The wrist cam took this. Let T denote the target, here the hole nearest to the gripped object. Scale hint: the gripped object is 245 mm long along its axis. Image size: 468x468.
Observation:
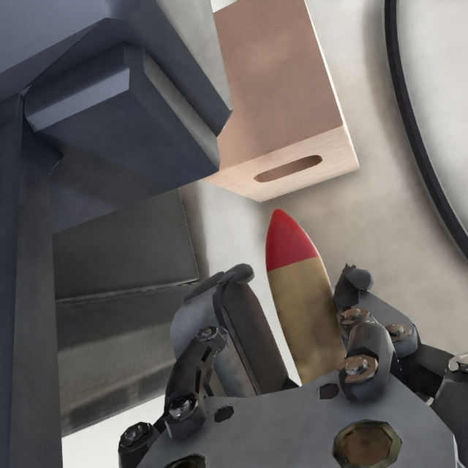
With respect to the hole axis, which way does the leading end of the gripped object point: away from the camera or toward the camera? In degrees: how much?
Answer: away, 5°
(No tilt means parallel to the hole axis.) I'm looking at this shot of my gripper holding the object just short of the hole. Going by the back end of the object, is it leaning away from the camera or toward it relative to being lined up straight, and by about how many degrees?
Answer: Toward the camera, 5°
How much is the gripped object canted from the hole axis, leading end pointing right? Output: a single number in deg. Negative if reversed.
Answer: -1
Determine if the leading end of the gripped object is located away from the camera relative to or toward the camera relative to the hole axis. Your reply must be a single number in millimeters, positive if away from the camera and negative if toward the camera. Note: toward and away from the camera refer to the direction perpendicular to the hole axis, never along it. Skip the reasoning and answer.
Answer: 1.7
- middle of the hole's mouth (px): (288,169)
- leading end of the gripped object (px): (276,209)
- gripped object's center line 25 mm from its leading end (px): (293,265)
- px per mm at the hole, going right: 2.4
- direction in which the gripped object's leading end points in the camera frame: [-0.26, -0.94, 0.22]
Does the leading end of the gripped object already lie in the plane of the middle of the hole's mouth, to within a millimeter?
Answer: no
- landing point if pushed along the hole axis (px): (267,176)
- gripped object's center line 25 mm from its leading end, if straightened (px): (293,266)
